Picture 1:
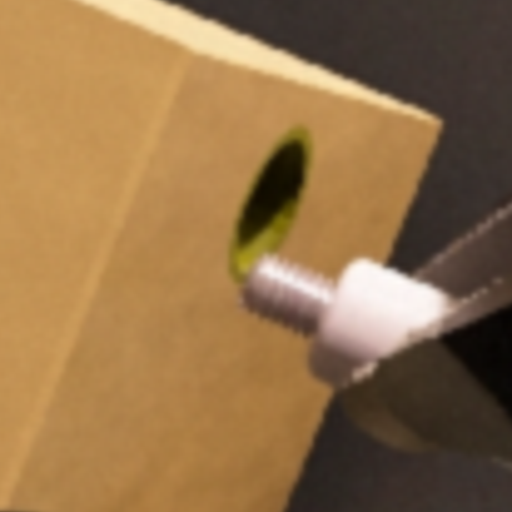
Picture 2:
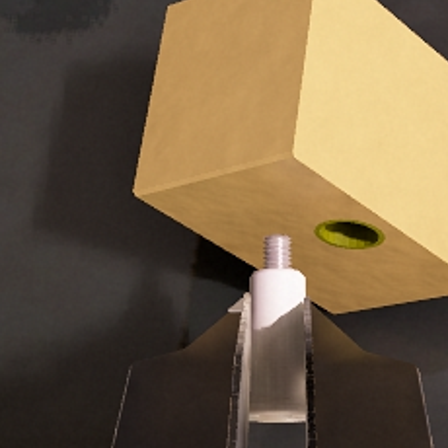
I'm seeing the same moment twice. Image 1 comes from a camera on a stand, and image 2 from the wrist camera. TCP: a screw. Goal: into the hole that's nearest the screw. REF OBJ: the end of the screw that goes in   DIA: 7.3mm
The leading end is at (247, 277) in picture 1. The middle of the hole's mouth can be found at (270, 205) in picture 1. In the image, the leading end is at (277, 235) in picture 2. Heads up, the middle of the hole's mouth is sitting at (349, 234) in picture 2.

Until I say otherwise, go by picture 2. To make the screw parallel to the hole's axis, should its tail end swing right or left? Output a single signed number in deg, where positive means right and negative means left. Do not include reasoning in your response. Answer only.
-7.0
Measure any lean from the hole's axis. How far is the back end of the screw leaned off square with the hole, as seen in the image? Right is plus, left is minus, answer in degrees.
7.0°
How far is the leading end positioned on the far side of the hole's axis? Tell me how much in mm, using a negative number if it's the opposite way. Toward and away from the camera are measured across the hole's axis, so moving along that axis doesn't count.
-5.7
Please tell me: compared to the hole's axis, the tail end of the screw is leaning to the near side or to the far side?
Far side
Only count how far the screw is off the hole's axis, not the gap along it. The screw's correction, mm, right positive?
9.5 mm
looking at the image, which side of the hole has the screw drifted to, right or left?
left
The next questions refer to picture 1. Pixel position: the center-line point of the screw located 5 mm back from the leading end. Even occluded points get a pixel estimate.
(328, 314)
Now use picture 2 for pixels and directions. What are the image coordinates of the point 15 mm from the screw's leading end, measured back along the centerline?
(277, 350)
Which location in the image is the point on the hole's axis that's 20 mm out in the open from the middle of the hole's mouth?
(334, 376)
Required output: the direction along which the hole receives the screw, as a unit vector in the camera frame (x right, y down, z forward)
[0.13, -0.87, 0.48]
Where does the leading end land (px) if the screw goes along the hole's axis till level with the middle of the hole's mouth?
(280, 208)
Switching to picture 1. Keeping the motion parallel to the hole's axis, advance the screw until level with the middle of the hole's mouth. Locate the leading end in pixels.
(185, 250)
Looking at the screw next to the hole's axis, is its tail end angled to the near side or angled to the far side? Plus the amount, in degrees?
12.6 degrees to the far side
